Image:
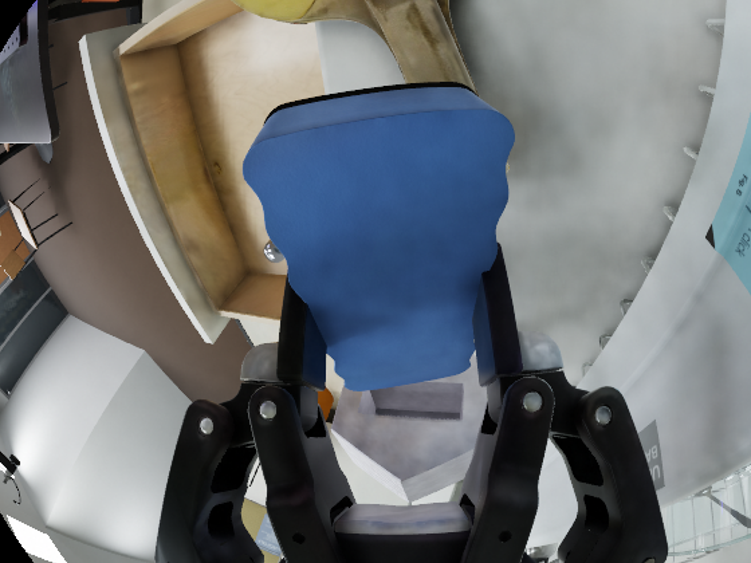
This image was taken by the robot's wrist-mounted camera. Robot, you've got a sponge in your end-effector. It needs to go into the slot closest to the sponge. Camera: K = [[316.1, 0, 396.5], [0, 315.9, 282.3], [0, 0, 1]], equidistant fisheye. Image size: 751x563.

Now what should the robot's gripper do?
Tilt the sponge's rear end 8.8° further from the camera, pivoting on its leading end. Turn it 15.7° clockwise, as seen from its rear end. Then slide it straight in.

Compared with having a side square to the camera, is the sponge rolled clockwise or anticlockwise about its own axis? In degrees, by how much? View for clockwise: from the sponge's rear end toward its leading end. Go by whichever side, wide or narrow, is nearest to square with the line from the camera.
3.3° anticlockwise
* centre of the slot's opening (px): (411, 398)
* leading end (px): (406, 362)
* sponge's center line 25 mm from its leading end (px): (402, 331)
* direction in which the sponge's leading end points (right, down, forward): [0.08, 0.66, 0.75]
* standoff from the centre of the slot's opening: 0.0330 m
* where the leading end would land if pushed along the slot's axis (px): (411, 399)
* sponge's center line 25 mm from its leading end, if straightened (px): (400, 323)
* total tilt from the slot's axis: 8.9°
